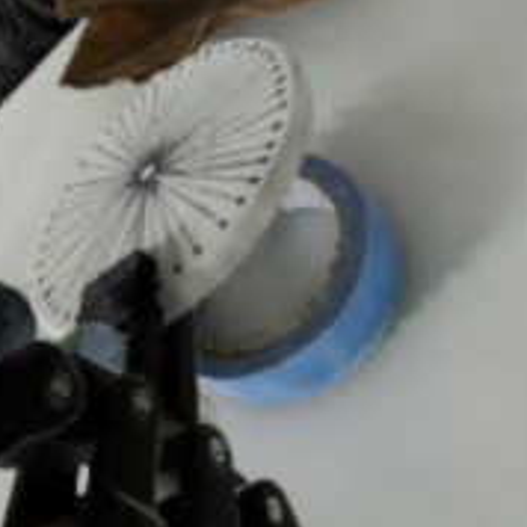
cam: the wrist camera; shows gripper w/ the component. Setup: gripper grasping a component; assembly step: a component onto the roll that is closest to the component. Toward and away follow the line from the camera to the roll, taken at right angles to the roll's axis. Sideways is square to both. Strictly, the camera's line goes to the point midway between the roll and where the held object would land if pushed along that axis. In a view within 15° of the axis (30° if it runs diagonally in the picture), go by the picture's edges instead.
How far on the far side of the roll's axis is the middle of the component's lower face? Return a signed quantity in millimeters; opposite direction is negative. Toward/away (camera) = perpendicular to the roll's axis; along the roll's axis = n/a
-17.2

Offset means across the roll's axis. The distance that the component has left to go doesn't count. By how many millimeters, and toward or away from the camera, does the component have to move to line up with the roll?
17.2 mm away from the camera.

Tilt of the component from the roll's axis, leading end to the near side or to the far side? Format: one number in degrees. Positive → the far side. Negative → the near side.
-6.7

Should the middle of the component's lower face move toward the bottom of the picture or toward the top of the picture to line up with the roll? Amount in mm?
Up, 0.2 mm

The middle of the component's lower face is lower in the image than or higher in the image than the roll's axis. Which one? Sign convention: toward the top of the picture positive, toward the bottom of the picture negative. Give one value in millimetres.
-0.2

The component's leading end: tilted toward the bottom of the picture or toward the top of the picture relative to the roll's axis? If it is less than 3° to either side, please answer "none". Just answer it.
none
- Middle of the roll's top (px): [247, 256]
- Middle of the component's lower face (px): [164, 189]
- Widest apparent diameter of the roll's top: 253 px
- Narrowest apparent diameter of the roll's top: 183 px
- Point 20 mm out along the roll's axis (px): [216, 230]
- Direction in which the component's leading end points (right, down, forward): [0.67, 0.56, 0.49]
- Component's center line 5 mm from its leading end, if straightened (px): [153, 180]
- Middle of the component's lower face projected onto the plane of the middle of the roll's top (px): [273, 278]
